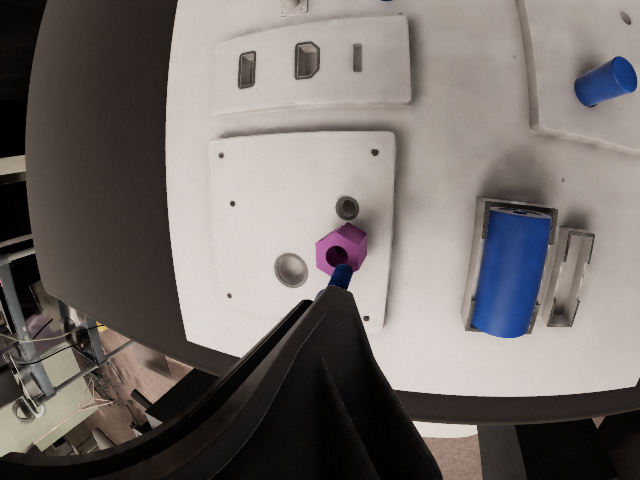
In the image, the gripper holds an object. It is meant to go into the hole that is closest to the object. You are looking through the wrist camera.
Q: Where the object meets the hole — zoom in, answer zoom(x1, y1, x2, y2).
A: zoom(280, 210, 380, 310)
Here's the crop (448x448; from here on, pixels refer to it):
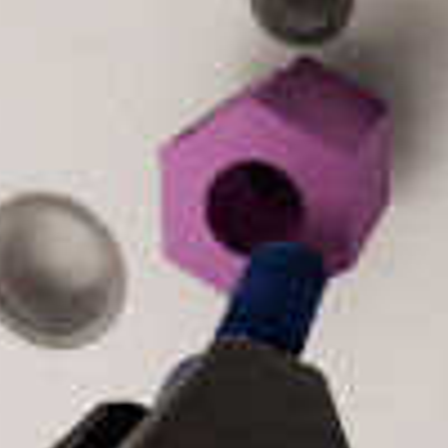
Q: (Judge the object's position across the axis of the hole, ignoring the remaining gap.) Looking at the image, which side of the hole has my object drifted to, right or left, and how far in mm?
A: Right, 4.2 mm
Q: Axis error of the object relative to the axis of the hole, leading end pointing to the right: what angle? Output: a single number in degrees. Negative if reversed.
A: 0
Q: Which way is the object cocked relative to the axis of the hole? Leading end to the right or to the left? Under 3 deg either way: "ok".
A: ok
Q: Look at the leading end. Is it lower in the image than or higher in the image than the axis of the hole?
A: lower
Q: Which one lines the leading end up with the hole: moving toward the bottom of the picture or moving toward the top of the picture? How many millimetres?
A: up, 5.2 mm
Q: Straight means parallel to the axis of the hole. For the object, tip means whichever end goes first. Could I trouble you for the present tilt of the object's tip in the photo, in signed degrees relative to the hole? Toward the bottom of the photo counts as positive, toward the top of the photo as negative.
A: -16°
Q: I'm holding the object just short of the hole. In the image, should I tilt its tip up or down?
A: Down
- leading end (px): (287, 272)
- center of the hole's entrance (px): (253, 210)
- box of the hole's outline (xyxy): [204, 159, 304, 259]
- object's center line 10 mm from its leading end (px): (262, 334)
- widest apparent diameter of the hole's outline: 103 px
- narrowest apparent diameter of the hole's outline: 95 px
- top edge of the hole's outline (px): (254, 159)
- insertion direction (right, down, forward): [0.30, -0.23, 0.93]
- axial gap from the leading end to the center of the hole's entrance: 2.7 mm
